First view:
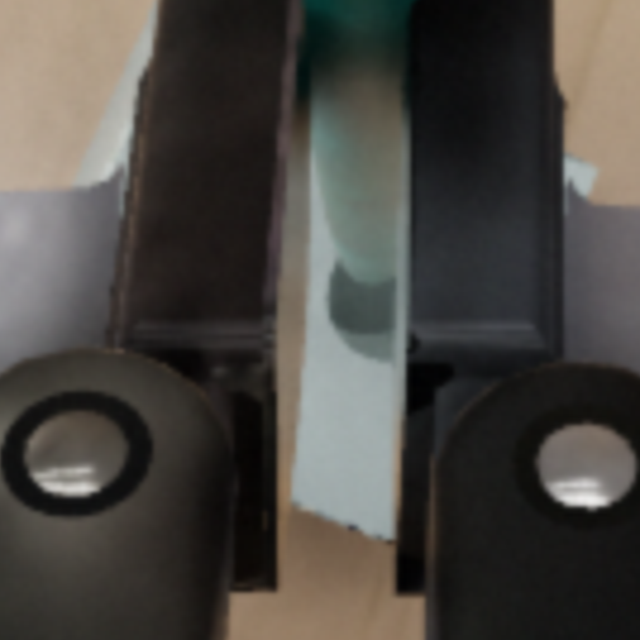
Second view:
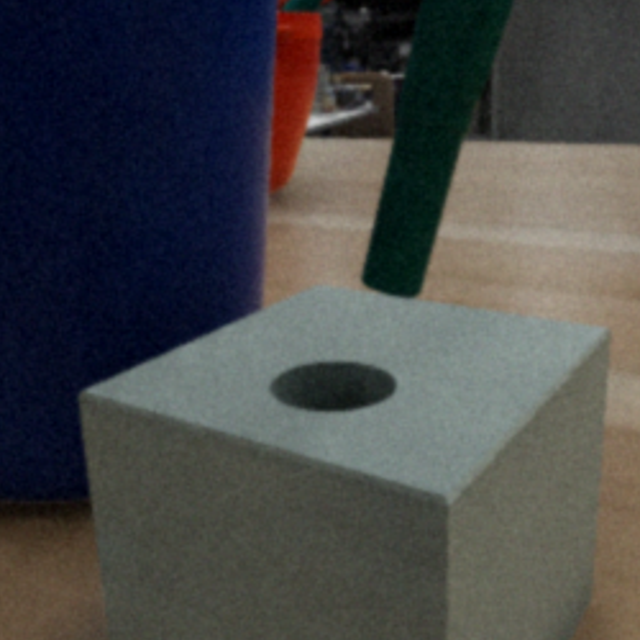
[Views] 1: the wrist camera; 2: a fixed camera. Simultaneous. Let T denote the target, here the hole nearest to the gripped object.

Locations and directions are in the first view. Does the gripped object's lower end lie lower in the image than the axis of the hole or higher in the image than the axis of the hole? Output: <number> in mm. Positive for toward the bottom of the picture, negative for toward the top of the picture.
-5.3

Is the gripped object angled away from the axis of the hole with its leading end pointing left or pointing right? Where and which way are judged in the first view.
Right

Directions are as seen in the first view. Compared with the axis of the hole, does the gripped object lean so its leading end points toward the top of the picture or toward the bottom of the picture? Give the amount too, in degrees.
14.3 deg down

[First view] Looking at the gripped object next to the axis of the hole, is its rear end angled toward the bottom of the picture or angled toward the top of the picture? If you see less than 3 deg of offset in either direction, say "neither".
Up
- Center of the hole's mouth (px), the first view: (392, 296)
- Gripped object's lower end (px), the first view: (372, 252)
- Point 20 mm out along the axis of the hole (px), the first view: (422, 329)
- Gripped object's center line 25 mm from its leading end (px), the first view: (371, 216)
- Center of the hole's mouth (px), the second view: (333, 384)
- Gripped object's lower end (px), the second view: (389, 291)
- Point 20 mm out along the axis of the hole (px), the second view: (326, 180)
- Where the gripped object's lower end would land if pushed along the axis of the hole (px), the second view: (390, 375)
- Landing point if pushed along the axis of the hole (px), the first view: (361, 240)
